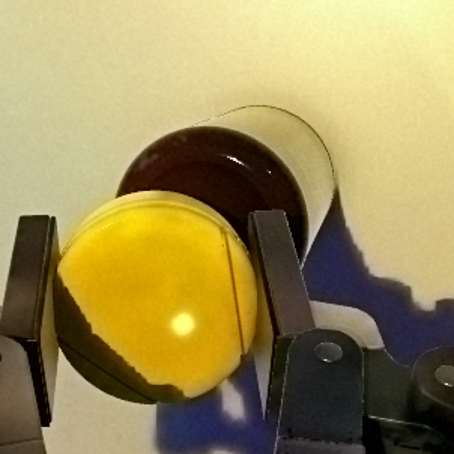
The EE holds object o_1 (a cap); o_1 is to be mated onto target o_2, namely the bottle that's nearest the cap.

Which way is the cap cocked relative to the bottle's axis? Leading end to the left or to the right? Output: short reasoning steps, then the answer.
Leading end at [155, 285]
10 mm back along its center line: [155, 301]
If it were straight, that would be at [139, 300]
The difference has a component of 15.0 px to the right
At about 4.99 px/mm, that's 15.0 / 4.99 = 3.0 mm
Its rear end leans asin(3.0 / 10) = 17° that way, so its leading end points to the left
=> Left
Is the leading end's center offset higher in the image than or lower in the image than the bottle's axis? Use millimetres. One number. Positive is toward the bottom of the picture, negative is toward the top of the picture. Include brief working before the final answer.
Leading end at [155, 285], bottle at [179, 253]
Gap along the axis ≈ 10.5 mm
Pushed straight on, it lands at [169, 272]
Its miss has a component of 19.9 px toward the bottom of the picture
Scale that way ≈ 4.48 px/mm
Offset = 19.9 / 4.48 = 4.4 mm
=> 4.4
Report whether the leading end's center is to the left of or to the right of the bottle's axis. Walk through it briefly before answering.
Leading end at [155, 285], bottle at [179, 253]
Gap along the axis ≈ 10.5 mm
Pushed straight on, it lands at [169, 272]
Its miss has a component of 9.3 px to the left
Scale that way ≈ 4.49 px/mm
Offset = 9.3 / 4.49 = 2.1 mm
=> Left
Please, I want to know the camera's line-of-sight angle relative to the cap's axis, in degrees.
17 degrees
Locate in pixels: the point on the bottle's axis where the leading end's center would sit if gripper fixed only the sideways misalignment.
[165, 265]
